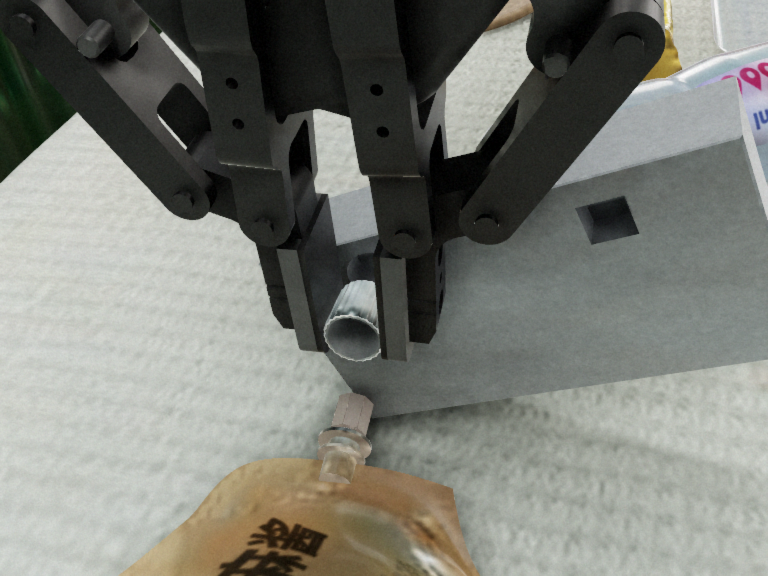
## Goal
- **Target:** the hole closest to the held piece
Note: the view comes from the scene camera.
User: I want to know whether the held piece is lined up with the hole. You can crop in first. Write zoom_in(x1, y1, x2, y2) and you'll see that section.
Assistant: zoom_in(280, 230, 430, 380)
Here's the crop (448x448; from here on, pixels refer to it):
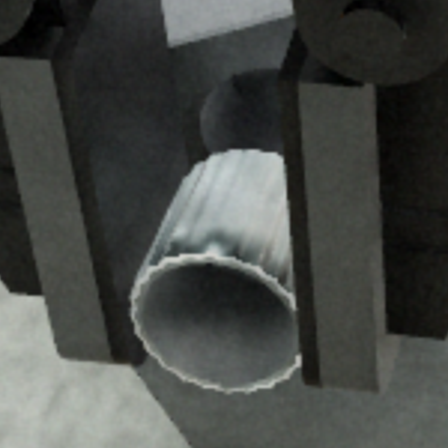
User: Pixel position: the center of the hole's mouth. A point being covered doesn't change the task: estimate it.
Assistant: [288, 138]
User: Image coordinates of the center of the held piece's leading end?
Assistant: [261, 211]
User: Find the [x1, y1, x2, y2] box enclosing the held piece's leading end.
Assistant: [179, 143, 344, 277]
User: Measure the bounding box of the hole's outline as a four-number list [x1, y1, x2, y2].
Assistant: [200, 68, 378, 205]
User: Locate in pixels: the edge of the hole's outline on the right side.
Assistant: [375, 169]
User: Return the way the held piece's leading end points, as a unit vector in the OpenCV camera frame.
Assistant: [0.22, -0.60, 0.77]
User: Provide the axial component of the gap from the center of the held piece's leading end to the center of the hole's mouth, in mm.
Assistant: 9.8 mm
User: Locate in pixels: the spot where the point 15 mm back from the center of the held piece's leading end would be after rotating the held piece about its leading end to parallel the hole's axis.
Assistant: [218, 331]
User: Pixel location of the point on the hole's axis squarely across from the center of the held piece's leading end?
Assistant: [262, 210]
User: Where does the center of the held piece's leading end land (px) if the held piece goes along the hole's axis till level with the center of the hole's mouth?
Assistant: [287, 139]
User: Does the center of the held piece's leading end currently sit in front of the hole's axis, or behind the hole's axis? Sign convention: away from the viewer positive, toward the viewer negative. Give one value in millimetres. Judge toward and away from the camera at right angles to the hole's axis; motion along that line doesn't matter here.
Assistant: 0.1
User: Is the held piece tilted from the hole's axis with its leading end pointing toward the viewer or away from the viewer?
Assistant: Away
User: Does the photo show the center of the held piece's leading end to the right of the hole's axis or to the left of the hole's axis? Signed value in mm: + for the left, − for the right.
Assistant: 0.1
